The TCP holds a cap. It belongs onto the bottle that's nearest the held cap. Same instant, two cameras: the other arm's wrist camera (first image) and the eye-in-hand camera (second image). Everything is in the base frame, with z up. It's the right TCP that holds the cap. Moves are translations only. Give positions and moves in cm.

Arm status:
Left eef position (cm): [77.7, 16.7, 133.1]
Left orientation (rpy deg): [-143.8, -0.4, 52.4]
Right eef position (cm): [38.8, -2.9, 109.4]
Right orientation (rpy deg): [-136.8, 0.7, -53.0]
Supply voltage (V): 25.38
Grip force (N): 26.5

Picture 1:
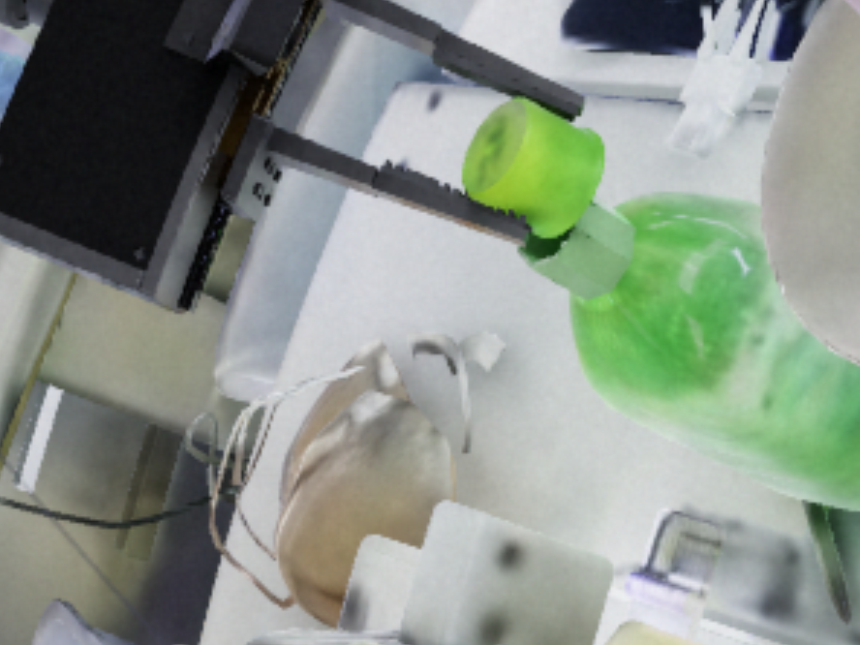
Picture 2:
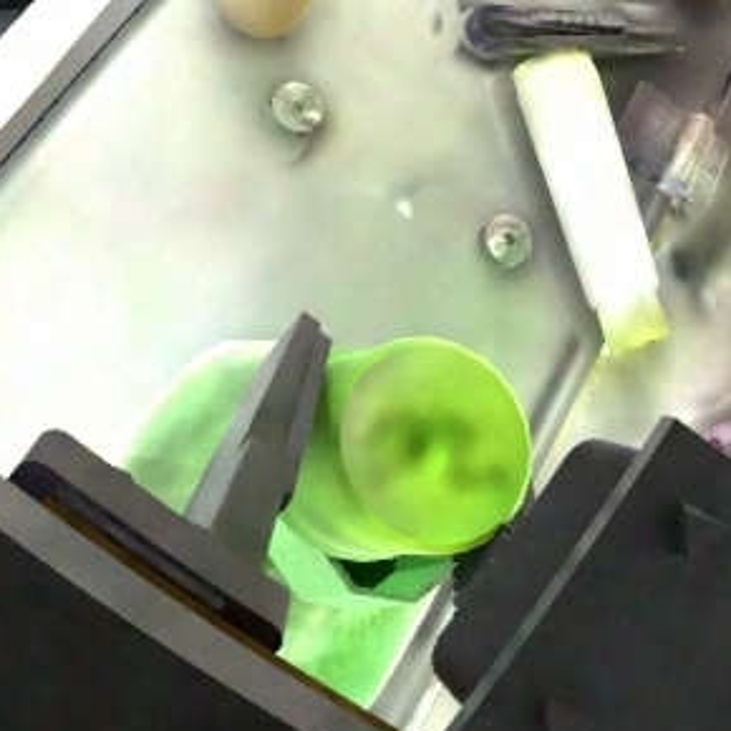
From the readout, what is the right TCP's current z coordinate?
109.4 cm
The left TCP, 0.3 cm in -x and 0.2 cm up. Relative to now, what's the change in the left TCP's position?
[-0.3, 0.0, 0.2]
